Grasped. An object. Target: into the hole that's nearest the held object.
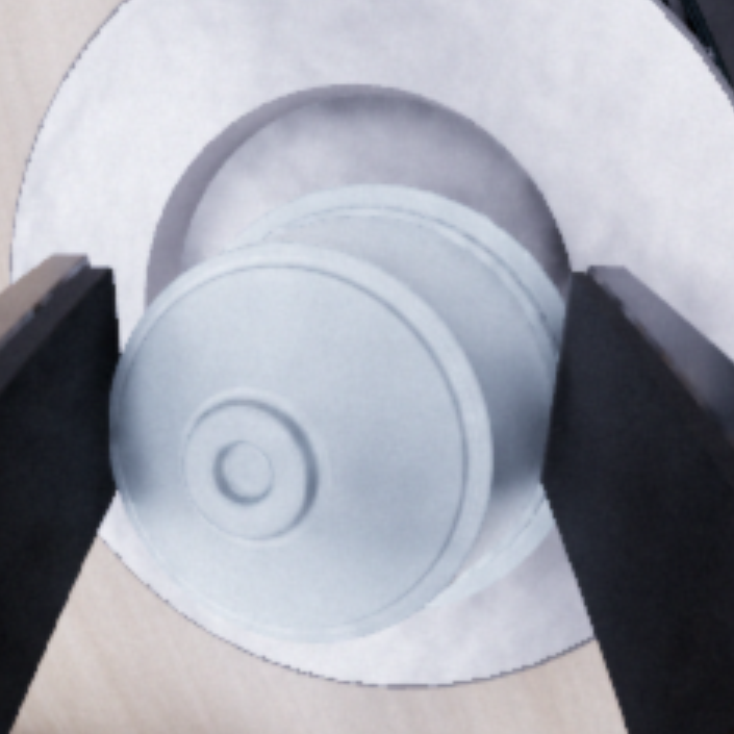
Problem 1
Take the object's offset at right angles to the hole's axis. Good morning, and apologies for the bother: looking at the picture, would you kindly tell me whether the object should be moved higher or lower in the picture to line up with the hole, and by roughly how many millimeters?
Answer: Higher, by 10 mm
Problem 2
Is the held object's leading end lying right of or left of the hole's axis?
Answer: right
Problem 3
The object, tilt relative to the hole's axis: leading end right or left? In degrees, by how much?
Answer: 1° right
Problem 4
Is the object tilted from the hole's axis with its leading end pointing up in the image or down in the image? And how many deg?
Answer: 5° down
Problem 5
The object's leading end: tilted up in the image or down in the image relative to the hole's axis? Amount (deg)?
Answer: 5° down
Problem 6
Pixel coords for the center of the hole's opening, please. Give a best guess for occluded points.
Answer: (341, 314)
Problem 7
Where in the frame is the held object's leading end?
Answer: (367, 405)
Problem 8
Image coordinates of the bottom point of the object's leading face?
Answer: (359, 605)
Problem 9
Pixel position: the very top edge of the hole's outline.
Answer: (341, 83)
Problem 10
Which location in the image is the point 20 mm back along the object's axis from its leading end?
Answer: (311, 436)
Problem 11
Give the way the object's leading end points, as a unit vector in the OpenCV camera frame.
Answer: [0.32, 0.01, 0.95]
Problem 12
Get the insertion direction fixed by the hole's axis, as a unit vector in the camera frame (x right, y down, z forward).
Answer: [0.31, -0.08, 0.95]
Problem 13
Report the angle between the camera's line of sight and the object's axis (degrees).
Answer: 19
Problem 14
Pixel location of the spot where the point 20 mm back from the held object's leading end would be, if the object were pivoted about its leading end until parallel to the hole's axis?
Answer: (313, 453)
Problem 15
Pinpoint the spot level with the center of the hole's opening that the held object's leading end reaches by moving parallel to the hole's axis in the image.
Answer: (377, 396)
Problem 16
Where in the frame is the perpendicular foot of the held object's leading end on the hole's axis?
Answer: (330, 320)
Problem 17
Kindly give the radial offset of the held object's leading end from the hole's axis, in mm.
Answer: 12
